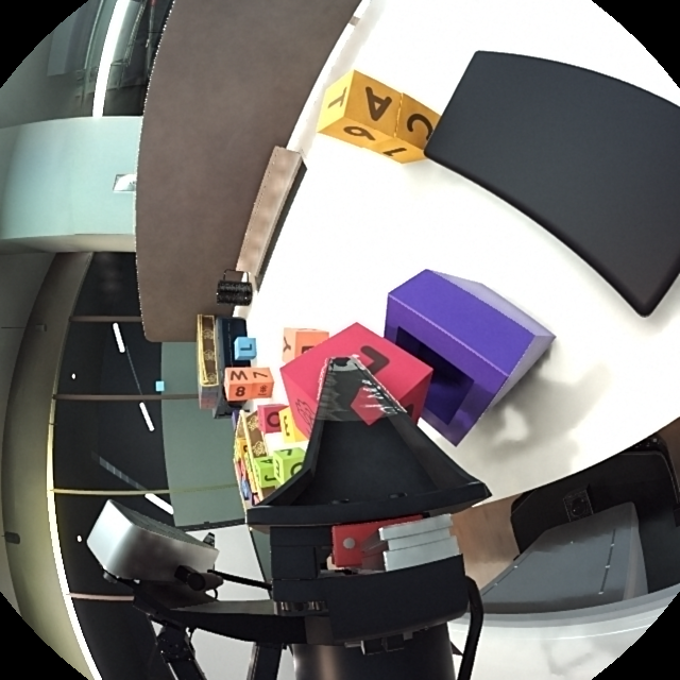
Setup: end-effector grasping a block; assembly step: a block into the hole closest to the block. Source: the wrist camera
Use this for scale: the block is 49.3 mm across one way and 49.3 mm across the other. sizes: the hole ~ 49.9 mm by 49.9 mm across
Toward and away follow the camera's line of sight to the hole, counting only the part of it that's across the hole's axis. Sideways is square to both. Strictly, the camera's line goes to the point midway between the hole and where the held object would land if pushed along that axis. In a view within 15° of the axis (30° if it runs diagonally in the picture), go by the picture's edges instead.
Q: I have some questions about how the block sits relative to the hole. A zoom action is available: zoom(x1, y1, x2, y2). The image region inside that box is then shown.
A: zoom(250, 220, 530, 500)
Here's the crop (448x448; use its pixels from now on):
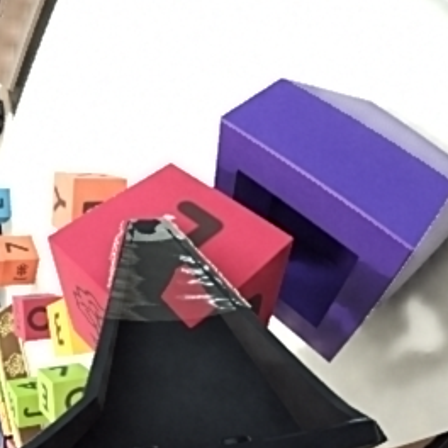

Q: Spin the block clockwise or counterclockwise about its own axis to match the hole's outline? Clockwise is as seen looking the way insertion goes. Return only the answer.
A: Clockwise

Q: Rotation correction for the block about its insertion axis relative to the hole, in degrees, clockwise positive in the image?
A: +6
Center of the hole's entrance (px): (281, 254)

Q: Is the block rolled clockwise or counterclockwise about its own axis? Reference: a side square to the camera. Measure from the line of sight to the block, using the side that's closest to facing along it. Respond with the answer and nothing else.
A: Counterclockwise
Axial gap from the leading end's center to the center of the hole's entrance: 17 mm
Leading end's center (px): (222, 250)
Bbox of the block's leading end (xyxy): [170, 160, 294, 332]
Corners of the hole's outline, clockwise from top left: (237, 168), (359, 256), (316, 328), (223, 252)

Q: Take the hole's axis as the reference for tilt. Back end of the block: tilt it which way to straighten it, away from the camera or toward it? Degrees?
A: Away from the camera, 5°

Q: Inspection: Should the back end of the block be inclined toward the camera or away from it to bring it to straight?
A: The back end should be inclined 5° away from the camera.
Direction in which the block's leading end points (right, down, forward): [0.74, -0.46, 0.48]

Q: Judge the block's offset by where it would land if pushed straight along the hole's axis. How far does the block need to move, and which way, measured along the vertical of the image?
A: 15 mm toward the bottom

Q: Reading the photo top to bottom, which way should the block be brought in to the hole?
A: Toward the bottom
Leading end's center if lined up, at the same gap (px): (250, 284)
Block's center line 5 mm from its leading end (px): (212, 258)
